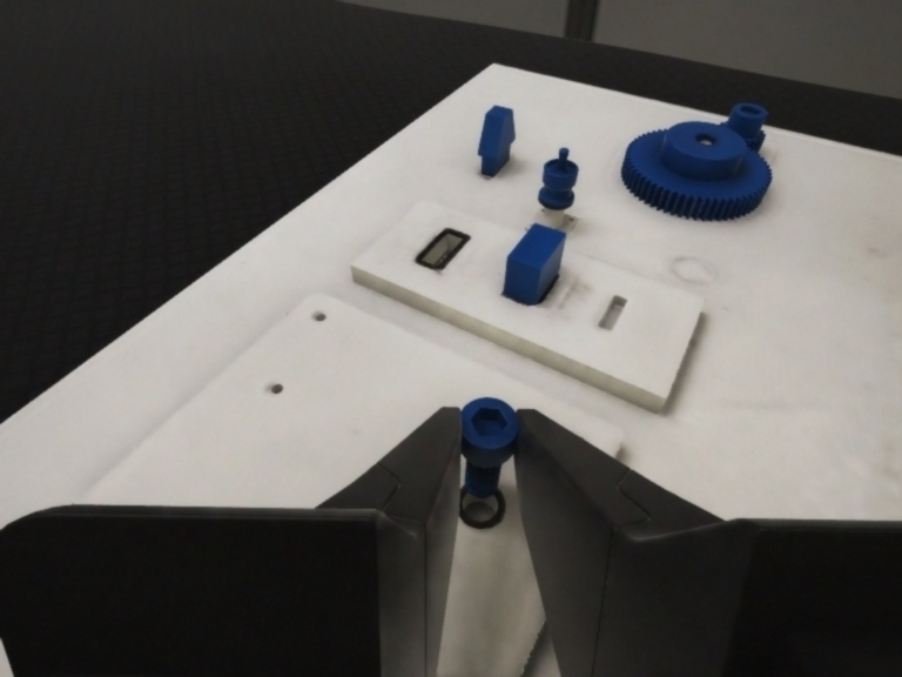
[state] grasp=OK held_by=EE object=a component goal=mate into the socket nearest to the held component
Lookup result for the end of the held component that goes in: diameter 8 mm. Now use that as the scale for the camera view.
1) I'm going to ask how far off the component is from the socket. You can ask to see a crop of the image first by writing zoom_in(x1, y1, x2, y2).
zoom_in(410, 410, 540, 540)
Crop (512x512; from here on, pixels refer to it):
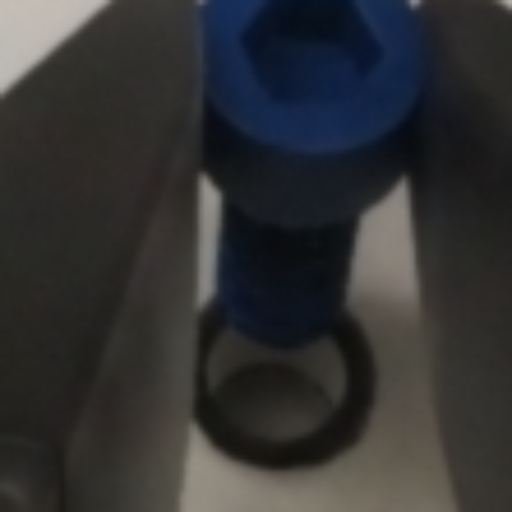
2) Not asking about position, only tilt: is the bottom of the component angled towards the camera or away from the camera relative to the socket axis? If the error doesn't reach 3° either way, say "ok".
ok
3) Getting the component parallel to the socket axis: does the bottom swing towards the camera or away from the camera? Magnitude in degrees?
0°
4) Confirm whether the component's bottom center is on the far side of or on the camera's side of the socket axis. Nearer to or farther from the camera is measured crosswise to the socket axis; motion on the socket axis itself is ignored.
far side
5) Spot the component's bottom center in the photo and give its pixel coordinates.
[280, 291]
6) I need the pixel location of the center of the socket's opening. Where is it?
[276, 371]
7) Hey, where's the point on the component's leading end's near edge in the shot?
[274, 353]
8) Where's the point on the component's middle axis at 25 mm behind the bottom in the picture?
[306, 75]
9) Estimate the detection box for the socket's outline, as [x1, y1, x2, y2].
[206, 304, 346, 439]
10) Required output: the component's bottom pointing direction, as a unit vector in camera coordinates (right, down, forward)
[-0.01, 0.66, 0.75]
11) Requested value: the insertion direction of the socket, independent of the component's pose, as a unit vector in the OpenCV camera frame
[0.00, 0.66, 0.75]
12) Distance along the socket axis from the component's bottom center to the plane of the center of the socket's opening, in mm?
4.5 mm
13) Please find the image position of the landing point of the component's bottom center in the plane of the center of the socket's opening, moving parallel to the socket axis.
[277, 323]
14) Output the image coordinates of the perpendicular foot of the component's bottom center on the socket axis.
[279, 339]
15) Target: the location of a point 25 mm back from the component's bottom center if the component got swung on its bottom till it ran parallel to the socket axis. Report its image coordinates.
[300, 76]
